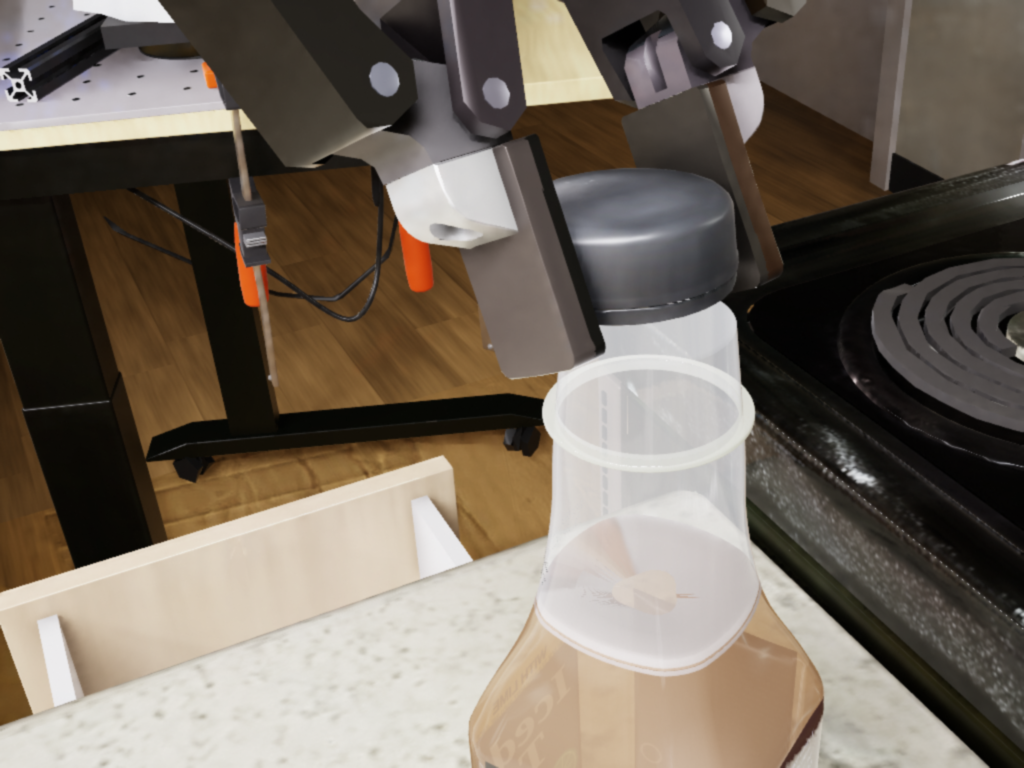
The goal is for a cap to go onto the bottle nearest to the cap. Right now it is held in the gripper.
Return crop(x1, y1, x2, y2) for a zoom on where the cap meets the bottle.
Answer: crop(370, 50, 810, 490)
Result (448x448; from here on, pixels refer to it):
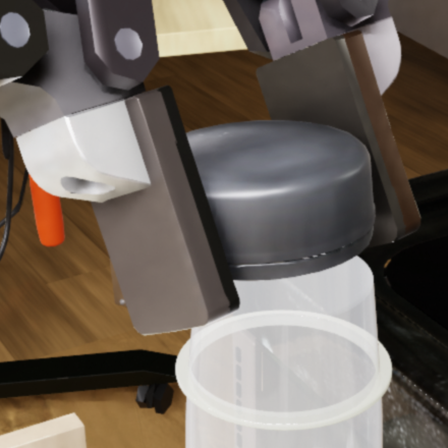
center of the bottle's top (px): [283, 275]
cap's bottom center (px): [259, 237]
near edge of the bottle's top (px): [284, 321]
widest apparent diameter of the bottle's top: 178 px
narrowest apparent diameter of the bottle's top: 85 px
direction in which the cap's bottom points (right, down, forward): [0.08, 0.90, 0.44]
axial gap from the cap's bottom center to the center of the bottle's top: 4 mm
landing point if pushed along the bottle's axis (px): [259, 256]
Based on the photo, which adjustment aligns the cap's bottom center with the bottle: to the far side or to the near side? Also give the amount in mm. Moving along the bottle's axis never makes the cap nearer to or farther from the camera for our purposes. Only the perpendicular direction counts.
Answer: near side, 7 mm
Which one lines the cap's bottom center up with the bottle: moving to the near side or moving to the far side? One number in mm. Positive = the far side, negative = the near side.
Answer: -7
